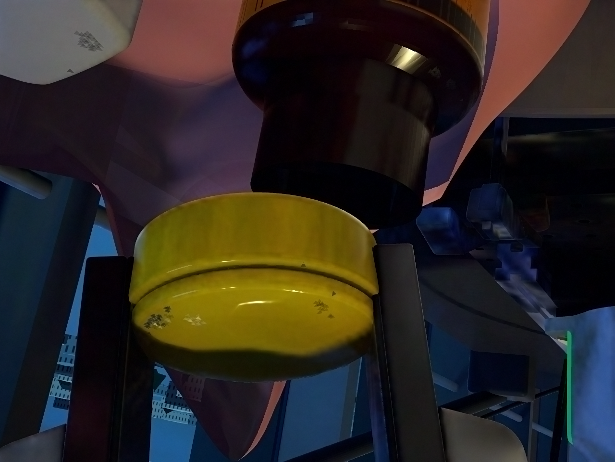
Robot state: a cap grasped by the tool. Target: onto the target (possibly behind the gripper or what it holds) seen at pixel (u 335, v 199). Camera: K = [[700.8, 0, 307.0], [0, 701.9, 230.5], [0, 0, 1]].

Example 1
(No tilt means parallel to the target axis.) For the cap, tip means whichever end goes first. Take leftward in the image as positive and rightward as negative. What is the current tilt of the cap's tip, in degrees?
10°
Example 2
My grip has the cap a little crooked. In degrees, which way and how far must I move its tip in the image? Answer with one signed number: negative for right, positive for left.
-10°
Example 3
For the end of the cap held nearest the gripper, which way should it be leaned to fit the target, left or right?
left
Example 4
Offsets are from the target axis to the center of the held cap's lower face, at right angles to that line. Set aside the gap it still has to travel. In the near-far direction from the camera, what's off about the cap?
It's too near the camera.
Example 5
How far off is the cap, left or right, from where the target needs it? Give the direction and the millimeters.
11.6 mm left
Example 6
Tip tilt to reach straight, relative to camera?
13° toward the camera.
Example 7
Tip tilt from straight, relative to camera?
13° away from the camera.
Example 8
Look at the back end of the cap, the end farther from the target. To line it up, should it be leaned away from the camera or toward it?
Away
